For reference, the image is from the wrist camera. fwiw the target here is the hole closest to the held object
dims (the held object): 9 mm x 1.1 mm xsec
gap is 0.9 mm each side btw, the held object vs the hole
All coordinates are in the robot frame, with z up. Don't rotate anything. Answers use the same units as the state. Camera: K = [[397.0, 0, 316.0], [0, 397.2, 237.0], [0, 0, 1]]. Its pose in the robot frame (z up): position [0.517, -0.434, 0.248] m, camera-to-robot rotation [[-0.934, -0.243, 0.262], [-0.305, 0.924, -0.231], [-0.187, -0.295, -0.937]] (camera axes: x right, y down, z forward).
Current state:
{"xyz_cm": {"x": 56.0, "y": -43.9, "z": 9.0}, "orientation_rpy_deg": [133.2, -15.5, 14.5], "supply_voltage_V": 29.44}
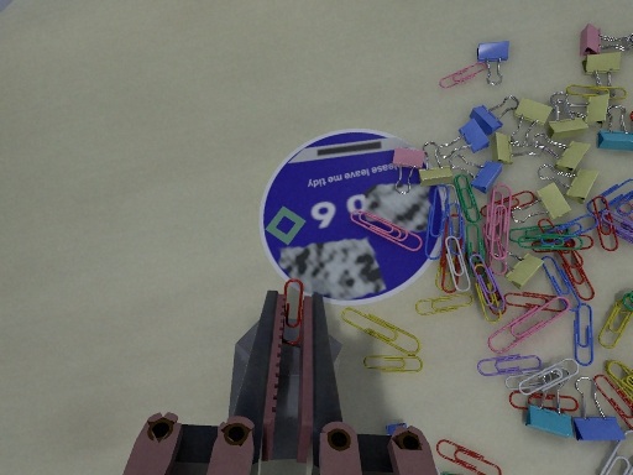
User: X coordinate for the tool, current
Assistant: 56.0 cm
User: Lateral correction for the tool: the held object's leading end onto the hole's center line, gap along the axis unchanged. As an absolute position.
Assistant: {"x": 56.2, "y": -44.2, "z": 8.5}
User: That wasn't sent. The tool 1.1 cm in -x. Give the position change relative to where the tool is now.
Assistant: {"x": -1.1, "y": 0.0, "z": 0.0}
